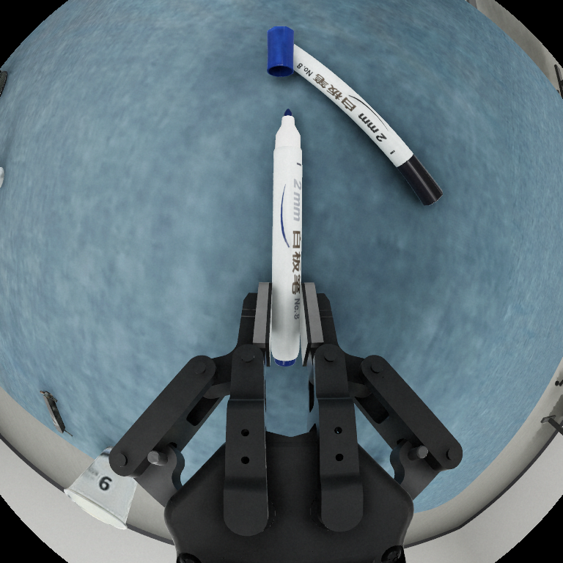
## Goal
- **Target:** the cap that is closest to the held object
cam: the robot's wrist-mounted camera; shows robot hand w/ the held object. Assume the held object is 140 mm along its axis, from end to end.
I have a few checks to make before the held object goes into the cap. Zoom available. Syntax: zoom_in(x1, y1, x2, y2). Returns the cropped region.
zoom_in(210, 40, 350, 180)
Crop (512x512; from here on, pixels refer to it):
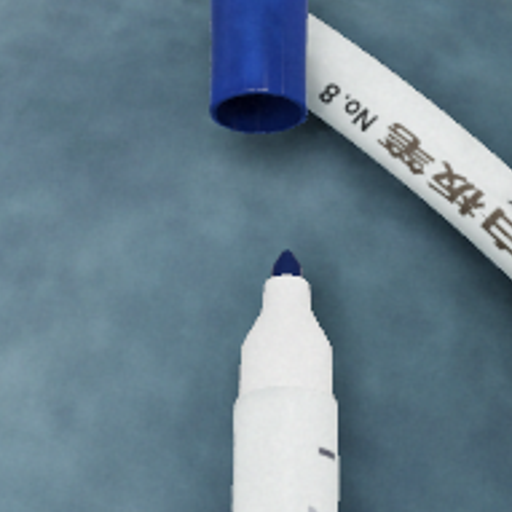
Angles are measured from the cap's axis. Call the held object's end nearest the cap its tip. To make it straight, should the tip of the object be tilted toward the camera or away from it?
The tip should be tilted 10° toward the camera.
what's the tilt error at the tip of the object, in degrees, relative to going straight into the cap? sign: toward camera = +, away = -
-10°
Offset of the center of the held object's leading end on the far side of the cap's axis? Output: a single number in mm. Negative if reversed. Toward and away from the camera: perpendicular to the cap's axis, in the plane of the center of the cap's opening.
2.1
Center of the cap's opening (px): (258, 113)
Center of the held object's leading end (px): (287, 252)
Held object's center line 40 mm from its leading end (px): (285, 496)
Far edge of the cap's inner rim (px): (259, 132)
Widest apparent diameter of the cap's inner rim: 87 px
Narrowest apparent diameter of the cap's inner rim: 38 px
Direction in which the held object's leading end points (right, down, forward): [0.01, -0.99, -0.16]
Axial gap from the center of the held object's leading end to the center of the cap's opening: 24.4 mm
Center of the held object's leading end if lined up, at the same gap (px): (257, 247)
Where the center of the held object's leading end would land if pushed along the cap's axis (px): (287, 120)
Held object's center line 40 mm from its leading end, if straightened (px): (285, 504)
